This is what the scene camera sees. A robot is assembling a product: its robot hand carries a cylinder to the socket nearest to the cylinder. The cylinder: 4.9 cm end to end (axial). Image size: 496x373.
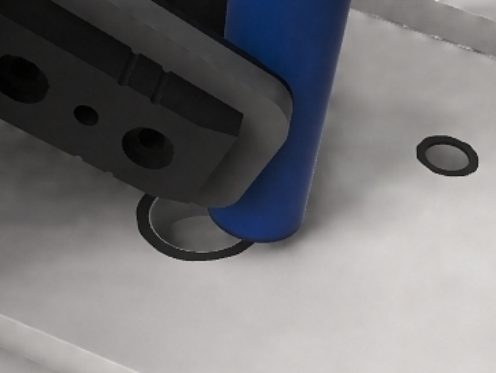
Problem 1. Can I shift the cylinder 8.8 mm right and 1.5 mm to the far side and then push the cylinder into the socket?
No. That move goes the wrong way. Tilt the cylinder's tail end 6 deg left, pivoting on its lower end. Move the cylinder 8.8 mm left and 1.5 mm to the far side. Then push it straight in.
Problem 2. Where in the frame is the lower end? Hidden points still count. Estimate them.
(255, 211)
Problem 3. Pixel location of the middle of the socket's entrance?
(202, 215)
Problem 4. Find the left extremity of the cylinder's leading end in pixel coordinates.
(206, 206)
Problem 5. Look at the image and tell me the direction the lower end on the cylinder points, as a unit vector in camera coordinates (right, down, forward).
[-0.25, 0.63, 0.73]
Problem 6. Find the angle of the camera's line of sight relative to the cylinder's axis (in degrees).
48 deg
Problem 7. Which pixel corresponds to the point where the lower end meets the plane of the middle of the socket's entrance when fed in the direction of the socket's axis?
(255, 222)
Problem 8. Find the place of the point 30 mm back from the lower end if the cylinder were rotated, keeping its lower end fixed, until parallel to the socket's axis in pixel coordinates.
(259, 52)
